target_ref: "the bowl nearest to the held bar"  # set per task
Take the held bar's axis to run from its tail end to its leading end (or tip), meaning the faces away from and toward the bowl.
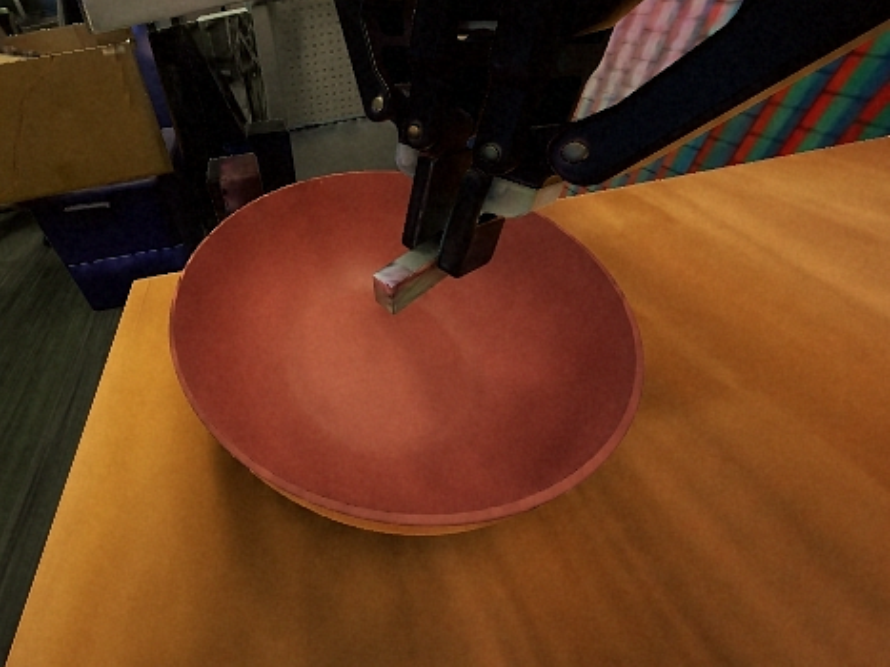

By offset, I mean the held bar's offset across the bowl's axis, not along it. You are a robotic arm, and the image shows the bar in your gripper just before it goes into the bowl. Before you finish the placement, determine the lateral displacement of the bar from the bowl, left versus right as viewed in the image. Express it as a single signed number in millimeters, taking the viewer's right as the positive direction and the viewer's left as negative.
+26 mm
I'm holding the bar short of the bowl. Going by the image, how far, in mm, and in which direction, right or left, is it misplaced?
26 mm, right
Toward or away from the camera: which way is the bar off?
Toward the camera
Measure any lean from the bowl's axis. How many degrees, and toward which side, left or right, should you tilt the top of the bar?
4 degrees, right
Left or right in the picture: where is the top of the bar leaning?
Left
